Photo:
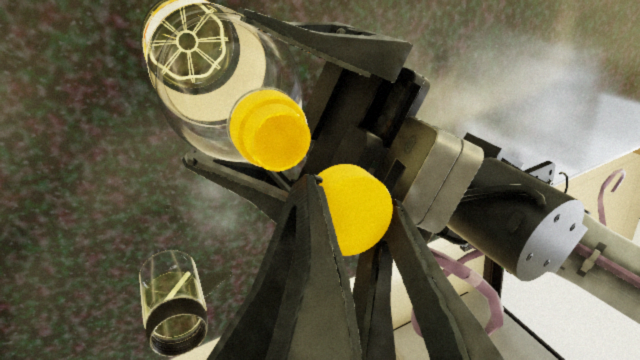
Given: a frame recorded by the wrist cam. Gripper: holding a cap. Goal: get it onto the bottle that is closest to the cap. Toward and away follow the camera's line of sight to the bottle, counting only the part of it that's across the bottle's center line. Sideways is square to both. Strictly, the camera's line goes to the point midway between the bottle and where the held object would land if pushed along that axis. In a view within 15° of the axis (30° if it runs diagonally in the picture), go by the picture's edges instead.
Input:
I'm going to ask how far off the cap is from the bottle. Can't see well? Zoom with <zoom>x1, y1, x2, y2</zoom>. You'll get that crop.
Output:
<zoom>210, 50, 440, 280</zoom>
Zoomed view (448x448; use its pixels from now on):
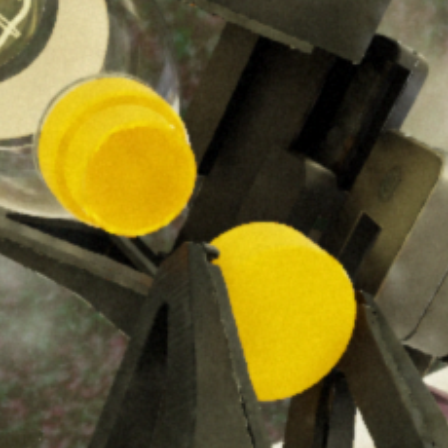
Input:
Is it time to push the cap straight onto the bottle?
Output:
No. Tilt the cap's rear end 7.0° to the far side, pivoting on its leading end. Shift the cap 16.3 mm to the near side. Then guide it straight on.
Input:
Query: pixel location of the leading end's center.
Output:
[253, 298]
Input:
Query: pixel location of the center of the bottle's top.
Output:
[139, 180]
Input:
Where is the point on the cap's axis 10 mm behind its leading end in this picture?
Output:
[276, 321]
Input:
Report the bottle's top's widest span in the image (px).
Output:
125 px
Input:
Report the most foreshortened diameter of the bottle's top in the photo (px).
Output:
108 px
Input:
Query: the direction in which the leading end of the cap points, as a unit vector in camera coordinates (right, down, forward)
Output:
[-0.35, -0.34, 0.88]
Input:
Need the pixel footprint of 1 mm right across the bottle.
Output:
5.0
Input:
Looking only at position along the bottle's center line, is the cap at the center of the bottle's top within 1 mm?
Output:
No
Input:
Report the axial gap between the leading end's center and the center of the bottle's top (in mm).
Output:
31.5 mm
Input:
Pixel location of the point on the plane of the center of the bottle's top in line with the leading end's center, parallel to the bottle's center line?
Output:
[186, 229]
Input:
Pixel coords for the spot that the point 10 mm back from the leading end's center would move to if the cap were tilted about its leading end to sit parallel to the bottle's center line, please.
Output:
[279, 325]
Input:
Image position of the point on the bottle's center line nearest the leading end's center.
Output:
[201, 245]
